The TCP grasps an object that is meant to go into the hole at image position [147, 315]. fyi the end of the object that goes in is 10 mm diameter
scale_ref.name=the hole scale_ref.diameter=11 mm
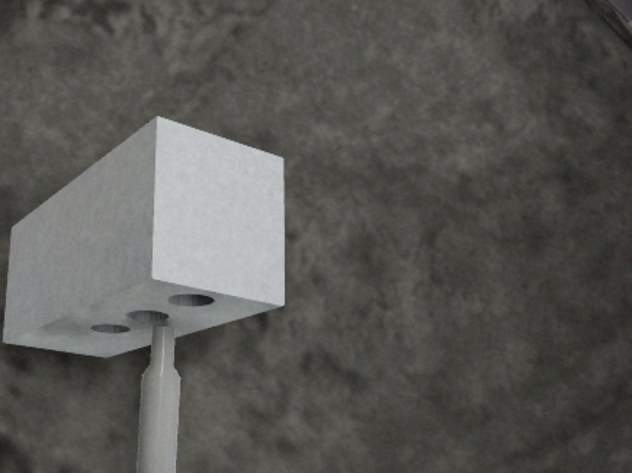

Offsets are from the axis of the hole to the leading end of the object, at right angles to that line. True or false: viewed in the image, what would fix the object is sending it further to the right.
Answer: False

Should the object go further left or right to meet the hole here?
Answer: left

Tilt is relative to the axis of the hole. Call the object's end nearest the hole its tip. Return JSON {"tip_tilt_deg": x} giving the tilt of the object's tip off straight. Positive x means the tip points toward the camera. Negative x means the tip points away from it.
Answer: {"tip_tilt_deg": 13}

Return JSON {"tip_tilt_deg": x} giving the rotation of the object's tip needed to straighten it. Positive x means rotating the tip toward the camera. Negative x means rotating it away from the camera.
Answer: {"tip_tilt_deg": -13}

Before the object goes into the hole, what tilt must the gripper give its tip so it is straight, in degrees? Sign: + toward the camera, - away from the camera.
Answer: -13°

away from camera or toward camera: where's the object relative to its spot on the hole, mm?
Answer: away from camera, 5.7 mm
